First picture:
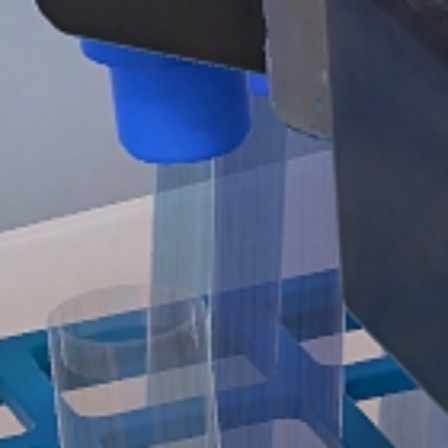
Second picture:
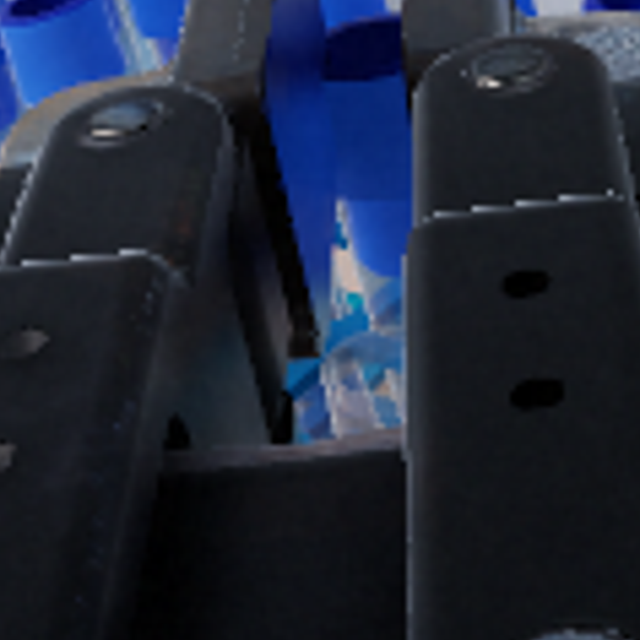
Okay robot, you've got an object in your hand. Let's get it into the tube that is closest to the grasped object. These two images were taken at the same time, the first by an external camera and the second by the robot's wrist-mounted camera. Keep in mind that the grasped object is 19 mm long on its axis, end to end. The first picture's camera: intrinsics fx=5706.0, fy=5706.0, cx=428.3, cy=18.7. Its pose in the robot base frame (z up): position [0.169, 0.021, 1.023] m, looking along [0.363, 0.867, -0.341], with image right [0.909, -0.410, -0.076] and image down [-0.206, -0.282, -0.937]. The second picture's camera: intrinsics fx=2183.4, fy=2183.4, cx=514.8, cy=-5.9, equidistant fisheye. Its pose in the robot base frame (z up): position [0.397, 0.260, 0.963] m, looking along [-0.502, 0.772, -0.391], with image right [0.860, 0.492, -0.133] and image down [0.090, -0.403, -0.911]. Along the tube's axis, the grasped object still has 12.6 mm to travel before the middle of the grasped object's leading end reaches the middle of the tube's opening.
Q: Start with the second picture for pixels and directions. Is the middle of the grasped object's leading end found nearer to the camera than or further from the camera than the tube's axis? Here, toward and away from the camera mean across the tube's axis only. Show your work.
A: The second picture: lower end at (415, 251), tube at (387, 360)
The first picture: lower end at (187, 142), tube at (126, 315)
Let g be the gap along the axis, d the offset away from the second picture's camera, and s the offset to the right in the second picture
s ≈ 4.1 mm
In the second picture it looks 8.5 mm out along the axis: 0.85 g + 0.53 d - 0.01 s = 8.5
In the first picture it looks 5.7 mm across the axis (right is positive): -0.84 d + 0.54 s = 5.7
Solving: g = 12.6 mm, d = -4.2 mm
So: nearer

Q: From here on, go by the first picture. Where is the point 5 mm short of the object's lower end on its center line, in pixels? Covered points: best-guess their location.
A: (179, 78)

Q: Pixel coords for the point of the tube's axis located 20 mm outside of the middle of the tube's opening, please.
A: (100, 60)

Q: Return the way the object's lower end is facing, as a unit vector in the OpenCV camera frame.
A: [0.11, 0.93, 0.34]

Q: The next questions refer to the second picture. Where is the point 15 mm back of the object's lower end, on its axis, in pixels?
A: (384, 88)

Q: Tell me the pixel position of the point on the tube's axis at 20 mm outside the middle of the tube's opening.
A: (349, 160)

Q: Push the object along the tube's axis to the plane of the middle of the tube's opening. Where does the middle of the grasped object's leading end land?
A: (438, 377)

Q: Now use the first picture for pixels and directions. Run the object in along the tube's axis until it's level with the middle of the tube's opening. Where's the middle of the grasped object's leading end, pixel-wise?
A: (203, 301)

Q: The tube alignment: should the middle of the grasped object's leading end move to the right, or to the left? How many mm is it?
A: left, 5.7 mm

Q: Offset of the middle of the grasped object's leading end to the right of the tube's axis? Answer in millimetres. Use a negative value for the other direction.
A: +5.7
